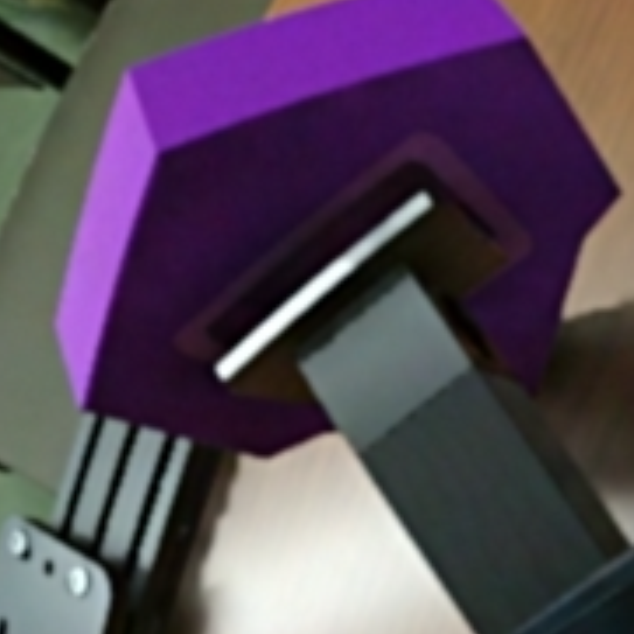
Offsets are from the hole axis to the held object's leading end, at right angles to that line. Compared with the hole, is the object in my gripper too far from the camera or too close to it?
It's too close to the camera.
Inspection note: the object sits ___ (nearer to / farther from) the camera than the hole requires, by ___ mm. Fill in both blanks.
Nearer to, 4 mm
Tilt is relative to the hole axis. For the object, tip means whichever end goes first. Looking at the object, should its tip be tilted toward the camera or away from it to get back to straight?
away
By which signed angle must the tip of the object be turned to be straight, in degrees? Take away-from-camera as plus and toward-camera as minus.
+10°
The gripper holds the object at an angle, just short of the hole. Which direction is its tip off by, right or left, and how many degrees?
Left, 5 degrees
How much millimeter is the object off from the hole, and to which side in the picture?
1 mm to the left
